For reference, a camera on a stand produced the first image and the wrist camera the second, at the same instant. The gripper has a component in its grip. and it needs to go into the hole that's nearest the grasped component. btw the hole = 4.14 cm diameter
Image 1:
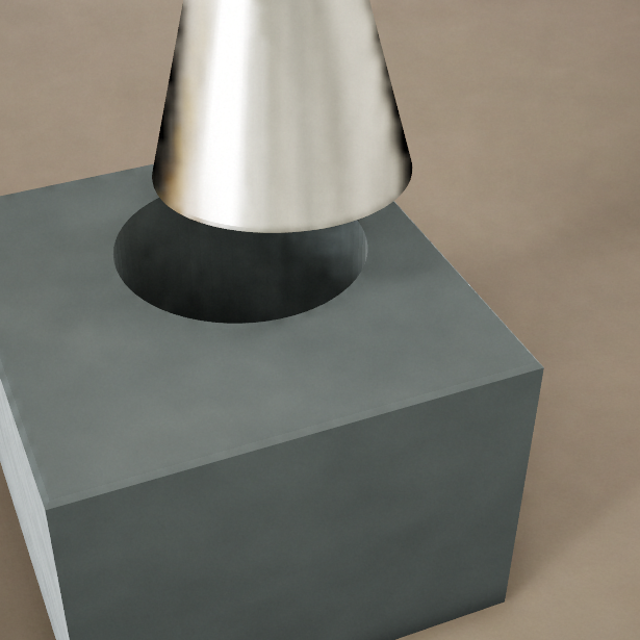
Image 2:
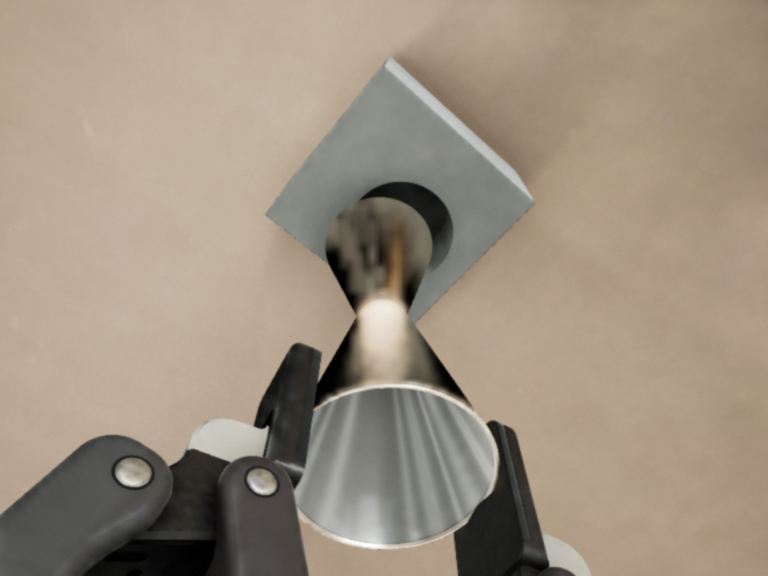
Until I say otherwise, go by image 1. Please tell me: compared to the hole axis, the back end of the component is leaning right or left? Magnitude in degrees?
left, 1.4°
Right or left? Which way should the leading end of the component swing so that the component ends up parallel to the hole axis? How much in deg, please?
left, 1.4°
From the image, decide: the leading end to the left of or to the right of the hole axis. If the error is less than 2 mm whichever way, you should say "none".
right
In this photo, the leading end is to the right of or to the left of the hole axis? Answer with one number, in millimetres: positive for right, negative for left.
+6.8
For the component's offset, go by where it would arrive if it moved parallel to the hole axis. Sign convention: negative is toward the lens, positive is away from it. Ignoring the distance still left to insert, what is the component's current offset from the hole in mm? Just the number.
-3.5
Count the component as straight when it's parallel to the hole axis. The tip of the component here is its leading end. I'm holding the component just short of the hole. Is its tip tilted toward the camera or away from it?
Toward the camera.
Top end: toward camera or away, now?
away
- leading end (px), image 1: (282,172)
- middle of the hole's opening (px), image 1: (240,245)
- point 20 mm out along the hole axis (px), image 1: (236,136)
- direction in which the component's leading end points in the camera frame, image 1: [0.04, 0.84, 0.55]
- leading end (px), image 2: (379,247)
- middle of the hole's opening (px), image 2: (400,233)
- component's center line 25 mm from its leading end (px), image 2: (380,278)
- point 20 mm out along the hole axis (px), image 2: (399,251)
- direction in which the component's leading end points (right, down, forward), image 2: [-0.03, -0.47, 0.88]
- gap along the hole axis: 15.8 mm
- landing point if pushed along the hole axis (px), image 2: (380,233)
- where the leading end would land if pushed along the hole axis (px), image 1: (282,256)
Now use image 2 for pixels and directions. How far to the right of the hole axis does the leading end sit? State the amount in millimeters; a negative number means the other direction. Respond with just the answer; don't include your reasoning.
-7.6
